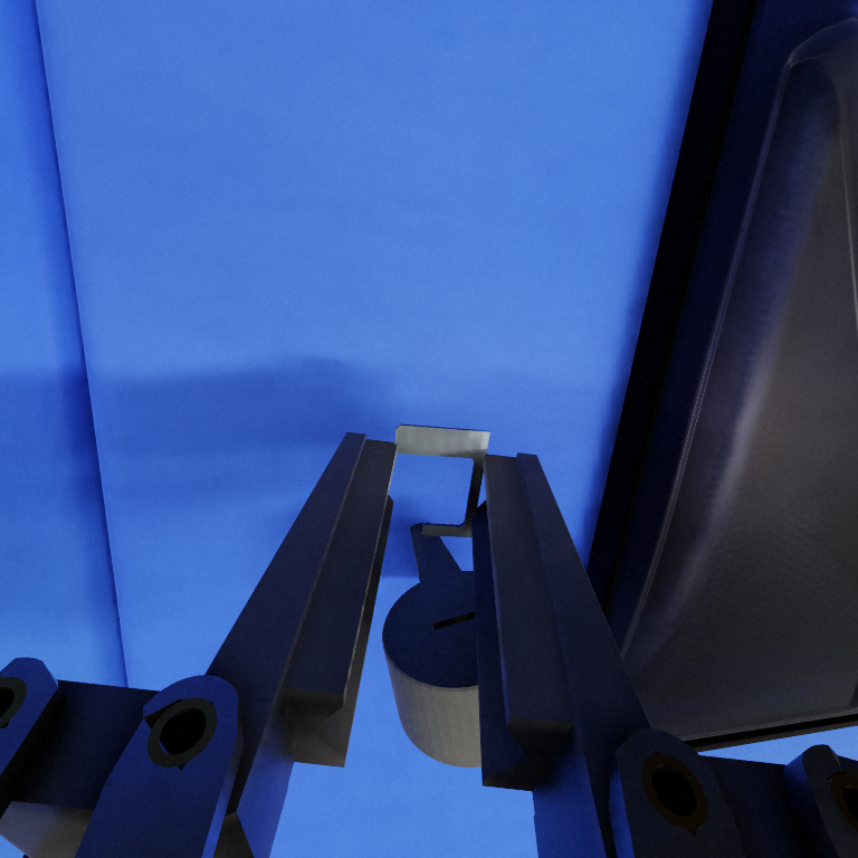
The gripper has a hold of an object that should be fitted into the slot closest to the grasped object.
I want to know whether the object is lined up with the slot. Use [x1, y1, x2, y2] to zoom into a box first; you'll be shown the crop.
[330, 360, 670, 700]
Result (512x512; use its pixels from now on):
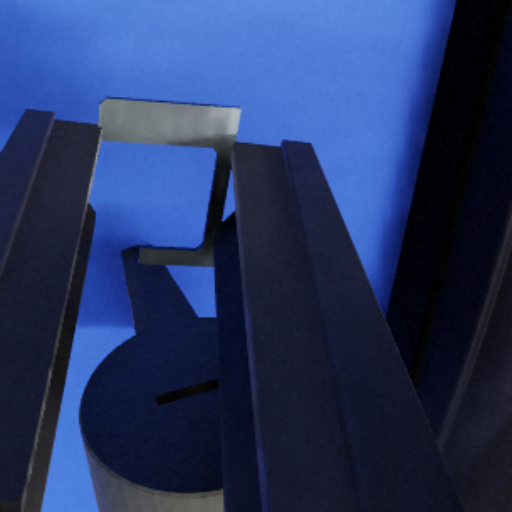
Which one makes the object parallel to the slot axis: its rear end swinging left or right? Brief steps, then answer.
Leading end at (176, 263)
20 mm back along its center line: (192, 157)
If it were straight, that would be at (159, 156)
The difference has a component of 31.7 px right
At about 6.23 px/mm, that's 31.7 / 6.23 = 5.1 mm
Its rear end leans asin(5.1 / 20) = 15° that way, so its leading end points left
Final answer: Left
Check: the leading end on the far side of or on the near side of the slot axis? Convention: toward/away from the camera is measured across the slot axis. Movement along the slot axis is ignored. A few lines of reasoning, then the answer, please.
Leading end at (176, 263), slot at (194, 390)
Gap along the axis ≈ 25.1 mm
Pushed straight in, it lands at (194, 383)
Its miss has a component of 6.4 px to the far side
Scale that way ≈ 4.03 px/mm
Offset = 6.4 / 4.03 = 1.6 mm
Final answer: Far side
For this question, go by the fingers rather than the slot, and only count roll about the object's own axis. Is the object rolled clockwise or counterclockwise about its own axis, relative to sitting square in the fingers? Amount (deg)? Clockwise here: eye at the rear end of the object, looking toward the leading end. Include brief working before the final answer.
Across its leading end, its midline runs from (138, 262) to (213, 265)
Square in the fingers, that would run from (138, 259) to (214, 268)
So it's rolled about 7° counterclockwise
Final answer: Counterclockwise, 7°
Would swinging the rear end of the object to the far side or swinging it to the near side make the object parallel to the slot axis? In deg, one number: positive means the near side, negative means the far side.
-3
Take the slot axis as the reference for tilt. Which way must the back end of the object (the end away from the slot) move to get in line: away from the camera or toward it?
Away from the camera
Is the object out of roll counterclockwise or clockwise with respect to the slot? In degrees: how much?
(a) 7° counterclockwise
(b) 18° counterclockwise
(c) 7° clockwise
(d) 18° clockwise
c
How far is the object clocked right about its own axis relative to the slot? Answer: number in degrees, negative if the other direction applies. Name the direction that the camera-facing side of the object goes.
-7
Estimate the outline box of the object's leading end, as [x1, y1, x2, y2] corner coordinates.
[138, 260, 214, 267]
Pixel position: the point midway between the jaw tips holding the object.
(160, 192)
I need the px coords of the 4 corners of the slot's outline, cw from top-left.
(154, 396), (230, 374), (234, 383), (157, 406)
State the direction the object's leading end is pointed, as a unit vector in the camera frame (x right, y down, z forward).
[-0.11, 0.94, 0.33]
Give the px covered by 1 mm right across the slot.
5.6
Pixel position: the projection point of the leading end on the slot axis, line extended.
(176, 269)
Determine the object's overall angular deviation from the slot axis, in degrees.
15°
